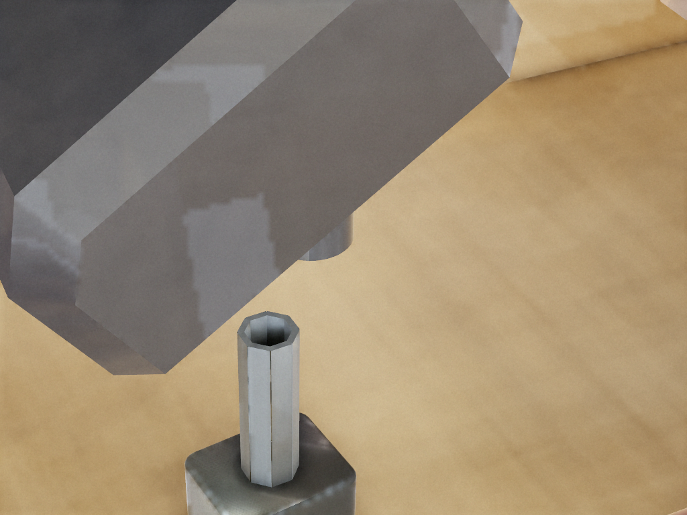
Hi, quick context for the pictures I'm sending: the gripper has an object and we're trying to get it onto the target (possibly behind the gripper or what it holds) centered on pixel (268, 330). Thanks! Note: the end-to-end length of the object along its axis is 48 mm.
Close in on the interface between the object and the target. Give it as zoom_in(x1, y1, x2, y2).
zoom_in(180, 140, 400, 360)
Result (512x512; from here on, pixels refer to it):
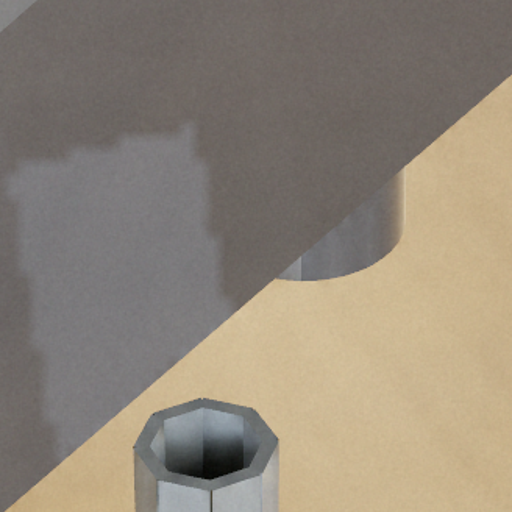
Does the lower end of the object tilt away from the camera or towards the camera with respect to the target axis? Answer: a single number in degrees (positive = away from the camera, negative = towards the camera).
1
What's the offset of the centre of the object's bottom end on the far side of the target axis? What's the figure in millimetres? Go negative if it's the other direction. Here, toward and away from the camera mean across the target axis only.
0
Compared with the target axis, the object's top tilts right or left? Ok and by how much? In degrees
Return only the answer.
1° left
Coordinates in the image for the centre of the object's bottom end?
(304, 218)
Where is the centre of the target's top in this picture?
(206, 443)
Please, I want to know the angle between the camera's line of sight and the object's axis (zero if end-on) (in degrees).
53
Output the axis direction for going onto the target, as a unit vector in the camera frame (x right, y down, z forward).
[-0.02, 0.80, 0.60]
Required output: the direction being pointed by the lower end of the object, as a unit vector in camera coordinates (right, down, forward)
[-0.01, 0.79, 0.62]
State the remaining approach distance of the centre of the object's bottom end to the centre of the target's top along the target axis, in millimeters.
25 mm
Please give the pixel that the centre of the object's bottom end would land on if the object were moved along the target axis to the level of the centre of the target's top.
(302, 446)
